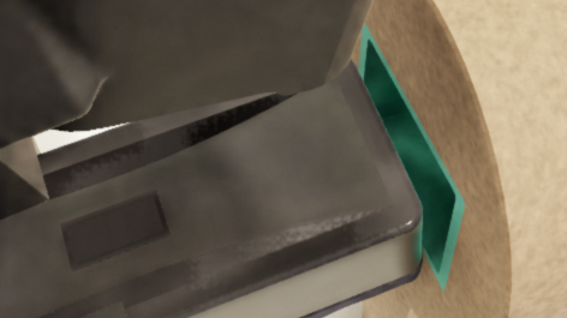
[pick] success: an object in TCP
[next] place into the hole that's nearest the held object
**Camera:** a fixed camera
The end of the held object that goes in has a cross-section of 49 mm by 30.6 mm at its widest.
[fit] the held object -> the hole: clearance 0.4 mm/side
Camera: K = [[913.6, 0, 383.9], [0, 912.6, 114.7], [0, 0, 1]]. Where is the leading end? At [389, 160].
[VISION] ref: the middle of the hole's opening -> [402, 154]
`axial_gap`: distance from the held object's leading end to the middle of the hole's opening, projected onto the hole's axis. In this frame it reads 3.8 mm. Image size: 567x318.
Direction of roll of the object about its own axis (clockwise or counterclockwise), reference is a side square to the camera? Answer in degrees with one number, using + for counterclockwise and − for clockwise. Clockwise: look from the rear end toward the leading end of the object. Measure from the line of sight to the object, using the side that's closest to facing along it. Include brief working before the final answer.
Across its leading end, its midline runs from [354, 84] to [428, 243]
Square to the camera, that would run from [356, 70] to [423, 251]
So it's rolled about 25° counterclockwise
Answer: 25

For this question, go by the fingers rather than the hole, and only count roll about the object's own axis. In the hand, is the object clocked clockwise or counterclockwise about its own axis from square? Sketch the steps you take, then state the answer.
Across its leading end, its midline runs from [354, 84] to [428, 243]
Square in the fingers, that would run from [354, 81] to [428, 246]
So it's rolled about 4° counterclockwise
Answer: counterclockwise

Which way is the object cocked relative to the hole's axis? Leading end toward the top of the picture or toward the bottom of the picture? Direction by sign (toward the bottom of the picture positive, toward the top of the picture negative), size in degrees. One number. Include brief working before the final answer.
Leading end at [389, 160]
50 mm back along its center line: [183, 237]
If it were straight, that would be at [178, 221]
The difference has a component of 17.8 px toward the bottom of the picture
At about 4.54 px/mm, that's 17.8 / 4.54 = 3.9 mm
Its rear end leans asin(3.9 / 50) = 4° that way, so its leading end points toward the top of the picture
Answer: -4

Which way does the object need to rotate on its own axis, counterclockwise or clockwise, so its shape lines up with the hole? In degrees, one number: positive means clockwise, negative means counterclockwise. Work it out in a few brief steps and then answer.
Across its leading end, its midline runs from [354, 84] to [428, 243]
Matched to the hole, that would run from [355, 91] to [428, 238]
So it's rolled about 7° clockwise
Answer: -7

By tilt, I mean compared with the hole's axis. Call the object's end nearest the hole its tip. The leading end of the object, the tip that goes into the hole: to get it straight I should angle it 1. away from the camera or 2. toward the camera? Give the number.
1
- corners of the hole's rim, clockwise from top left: [368, 35], [458, 199], [438, 274], [359, 118]
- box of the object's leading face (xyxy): [351, 50, 429, 267]
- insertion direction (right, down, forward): [0.92, -0.25, 0.31]
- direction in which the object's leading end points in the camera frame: [0.93, -0.34, 0.17]
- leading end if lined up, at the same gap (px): [388, 158]
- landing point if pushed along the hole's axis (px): [404, 156]
